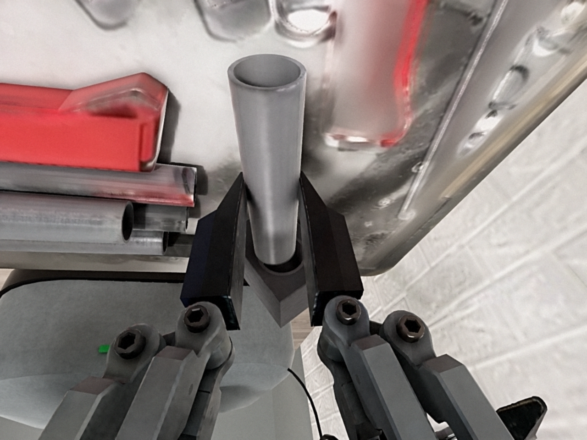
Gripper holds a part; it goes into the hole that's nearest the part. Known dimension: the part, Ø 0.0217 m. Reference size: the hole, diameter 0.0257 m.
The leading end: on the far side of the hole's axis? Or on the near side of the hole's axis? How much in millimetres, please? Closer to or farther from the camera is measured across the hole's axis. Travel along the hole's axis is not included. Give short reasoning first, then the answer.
Leading end at (274, 247), hole at (282, 253)
Gap along the axis ≈ 15.4 mm
Pushed straight in, it lands at (275, 262)
Its miss has a component of 8.7 px to the near side
Scale that way ≈ 1.47 px/mm
Offset = 8.7 / 1.47 = 5.9 mm
Final answer: 5.9 mm to the near side
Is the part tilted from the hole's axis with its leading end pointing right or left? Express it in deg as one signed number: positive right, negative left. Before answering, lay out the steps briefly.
Leading end at (274, 247)
50 mm back along its center line: (271, 178)
If it were straight, that would be at (271, 176)
The difference has a component of 0.1 px left
At about 2.54 px/mm, that's 0.1 / 2.54 = 0.0 mm
Its back end leans asin(0.0 / 50) = 0° that way
Final answer: 0
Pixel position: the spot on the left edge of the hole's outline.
(260, 253)
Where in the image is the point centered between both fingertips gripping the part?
(271, 175)
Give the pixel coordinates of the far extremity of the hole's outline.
(281, 235)
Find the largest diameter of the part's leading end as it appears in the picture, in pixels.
41
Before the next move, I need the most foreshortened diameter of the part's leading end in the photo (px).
35
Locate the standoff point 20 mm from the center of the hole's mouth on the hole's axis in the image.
(281, 233)
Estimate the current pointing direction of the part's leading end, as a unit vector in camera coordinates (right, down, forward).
[-0.03, 0.61, 0.79]
